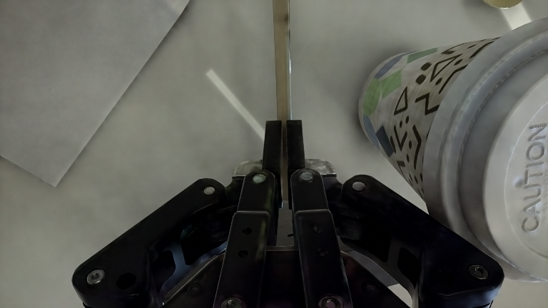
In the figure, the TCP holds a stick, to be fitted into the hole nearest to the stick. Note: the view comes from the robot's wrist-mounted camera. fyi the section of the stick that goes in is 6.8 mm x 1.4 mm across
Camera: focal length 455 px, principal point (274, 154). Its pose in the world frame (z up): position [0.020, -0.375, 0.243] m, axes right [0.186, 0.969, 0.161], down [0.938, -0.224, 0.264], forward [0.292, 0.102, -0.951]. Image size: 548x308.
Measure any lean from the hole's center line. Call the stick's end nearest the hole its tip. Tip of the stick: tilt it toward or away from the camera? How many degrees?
Toward, 6°
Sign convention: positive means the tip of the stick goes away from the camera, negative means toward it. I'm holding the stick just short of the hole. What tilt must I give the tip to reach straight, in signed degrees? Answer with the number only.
-6
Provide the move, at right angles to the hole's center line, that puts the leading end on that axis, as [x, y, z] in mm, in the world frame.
[0.0, 0.5, 2.1]
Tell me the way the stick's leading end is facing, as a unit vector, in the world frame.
[0.98, -0.13, -0.12]
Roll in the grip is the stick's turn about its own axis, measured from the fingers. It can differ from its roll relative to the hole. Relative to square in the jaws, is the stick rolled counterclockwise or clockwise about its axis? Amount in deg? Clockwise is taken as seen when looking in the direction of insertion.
Can't tell exactly from this view: probably between 29 deg clockwise and 5 deg counterclockwise. I'd look again from closer, or from another side.
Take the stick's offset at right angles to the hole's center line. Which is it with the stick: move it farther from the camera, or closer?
Move it closer to the camera, 2 mm.
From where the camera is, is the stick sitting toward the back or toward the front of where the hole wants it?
back
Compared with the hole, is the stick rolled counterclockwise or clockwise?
clockwise
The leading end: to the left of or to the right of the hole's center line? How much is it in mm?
1 mm left
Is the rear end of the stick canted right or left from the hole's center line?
right
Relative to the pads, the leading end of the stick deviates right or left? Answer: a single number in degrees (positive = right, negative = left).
0
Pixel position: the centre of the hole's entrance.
(295, 234)
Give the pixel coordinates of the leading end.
(286, 200)
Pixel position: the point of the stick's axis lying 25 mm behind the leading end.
(285, 153)
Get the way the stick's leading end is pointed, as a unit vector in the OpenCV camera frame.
[0.04, 0.92, 0.39]
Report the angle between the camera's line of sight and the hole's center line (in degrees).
63
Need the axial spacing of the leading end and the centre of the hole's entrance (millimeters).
18
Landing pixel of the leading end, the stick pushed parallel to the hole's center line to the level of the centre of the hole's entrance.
(293, 232)
